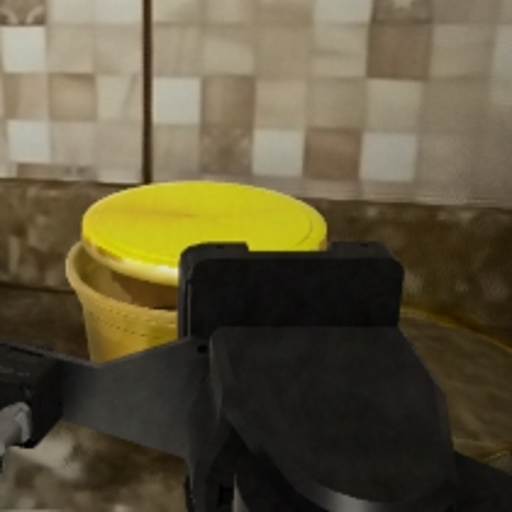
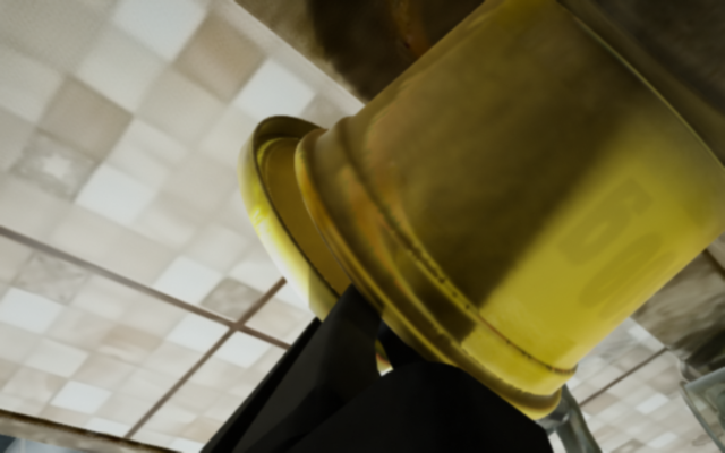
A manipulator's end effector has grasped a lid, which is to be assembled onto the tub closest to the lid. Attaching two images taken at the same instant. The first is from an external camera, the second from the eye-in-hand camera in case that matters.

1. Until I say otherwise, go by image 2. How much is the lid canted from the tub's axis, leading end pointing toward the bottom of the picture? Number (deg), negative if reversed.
1

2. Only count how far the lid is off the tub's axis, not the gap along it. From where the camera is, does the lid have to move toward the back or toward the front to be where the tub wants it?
front

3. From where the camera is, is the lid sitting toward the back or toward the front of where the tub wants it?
back

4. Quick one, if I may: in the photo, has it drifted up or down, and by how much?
Up, 14 mm

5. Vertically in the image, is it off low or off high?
High
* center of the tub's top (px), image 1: [183, 259]
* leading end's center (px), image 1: [200, 236]
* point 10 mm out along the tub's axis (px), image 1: [183, 240]
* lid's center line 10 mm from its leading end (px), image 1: [201, 217]
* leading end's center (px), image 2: [392, 237]
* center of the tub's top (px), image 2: [429, 261]
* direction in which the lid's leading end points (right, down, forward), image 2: [0.68, -0.64, -0.35]
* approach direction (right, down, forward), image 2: [0.67, -0.65, -0.35]
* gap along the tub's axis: 6 mm
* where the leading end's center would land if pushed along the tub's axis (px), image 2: [404, 225]
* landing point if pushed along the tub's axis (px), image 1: [200, 248]

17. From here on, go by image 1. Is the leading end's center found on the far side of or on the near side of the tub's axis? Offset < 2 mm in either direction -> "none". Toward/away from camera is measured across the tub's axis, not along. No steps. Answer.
far side

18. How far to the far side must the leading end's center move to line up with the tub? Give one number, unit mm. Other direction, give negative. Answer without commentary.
-14
